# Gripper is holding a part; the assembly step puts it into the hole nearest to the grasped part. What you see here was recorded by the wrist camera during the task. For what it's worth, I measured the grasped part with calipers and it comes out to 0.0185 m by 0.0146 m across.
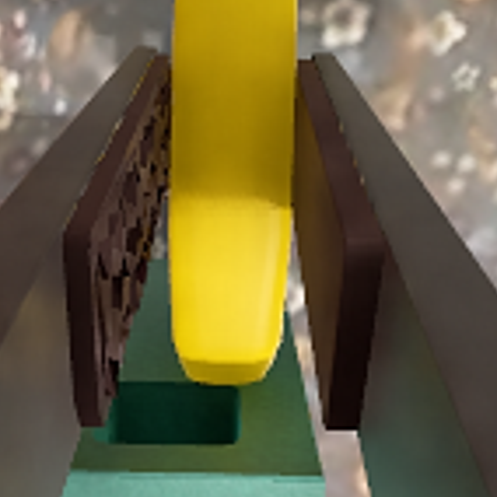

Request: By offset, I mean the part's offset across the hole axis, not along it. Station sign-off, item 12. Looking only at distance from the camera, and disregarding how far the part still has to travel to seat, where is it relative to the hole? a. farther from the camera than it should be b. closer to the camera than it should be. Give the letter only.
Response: a

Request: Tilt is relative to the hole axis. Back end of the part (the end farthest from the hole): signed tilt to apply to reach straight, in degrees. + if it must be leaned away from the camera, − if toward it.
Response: -1.6°

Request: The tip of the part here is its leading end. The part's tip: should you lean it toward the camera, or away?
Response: away

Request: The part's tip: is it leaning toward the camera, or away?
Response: toward

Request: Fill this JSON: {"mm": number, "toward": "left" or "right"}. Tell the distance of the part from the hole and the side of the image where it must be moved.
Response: {"mm": 8.1, "toward": "left"}
